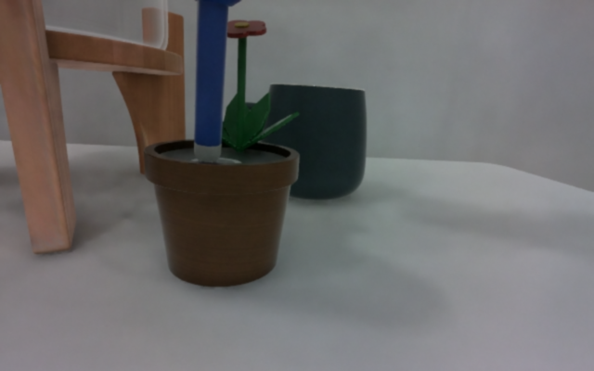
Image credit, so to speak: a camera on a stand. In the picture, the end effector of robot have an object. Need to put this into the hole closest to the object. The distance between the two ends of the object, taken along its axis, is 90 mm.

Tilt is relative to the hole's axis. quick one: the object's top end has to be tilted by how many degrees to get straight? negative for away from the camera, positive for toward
-8°

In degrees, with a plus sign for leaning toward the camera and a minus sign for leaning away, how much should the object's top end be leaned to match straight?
-8°

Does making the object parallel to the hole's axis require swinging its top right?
no

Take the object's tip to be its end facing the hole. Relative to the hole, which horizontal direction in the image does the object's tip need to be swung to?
Right

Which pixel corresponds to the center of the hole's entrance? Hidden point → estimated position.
(215, 162)

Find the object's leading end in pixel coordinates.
(207, 158)

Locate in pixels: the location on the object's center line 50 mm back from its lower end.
(212, 28)

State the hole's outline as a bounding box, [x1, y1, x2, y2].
[197, 159, 233, 166]

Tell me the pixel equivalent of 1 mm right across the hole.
2.4

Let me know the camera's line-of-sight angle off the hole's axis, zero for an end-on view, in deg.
78°

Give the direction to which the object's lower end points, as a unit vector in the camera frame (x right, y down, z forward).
[-0.13, 0.92, 0.37]

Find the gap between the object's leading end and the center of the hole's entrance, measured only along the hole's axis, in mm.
2 mm

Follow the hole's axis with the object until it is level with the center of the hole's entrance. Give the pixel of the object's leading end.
(207, 162)
